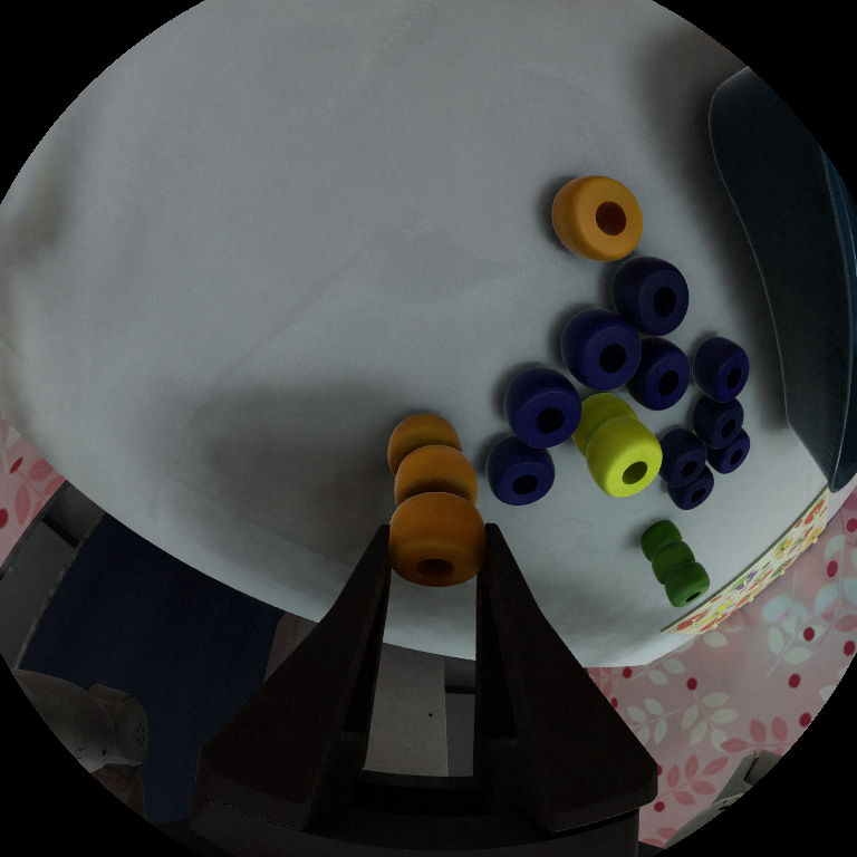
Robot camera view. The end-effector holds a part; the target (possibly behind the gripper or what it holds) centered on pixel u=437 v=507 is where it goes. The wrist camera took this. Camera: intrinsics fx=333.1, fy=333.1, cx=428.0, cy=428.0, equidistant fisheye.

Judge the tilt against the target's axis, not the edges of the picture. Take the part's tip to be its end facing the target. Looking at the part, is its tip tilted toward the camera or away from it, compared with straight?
toward

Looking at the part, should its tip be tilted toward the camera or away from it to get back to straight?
away

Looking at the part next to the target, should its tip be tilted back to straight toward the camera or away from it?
Its tip should be tilted back away from the camera.

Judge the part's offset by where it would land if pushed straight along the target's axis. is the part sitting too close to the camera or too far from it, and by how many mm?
too close to the camera, 2 mm

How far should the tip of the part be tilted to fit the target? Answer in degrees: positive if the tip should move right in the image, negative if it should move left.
-4°
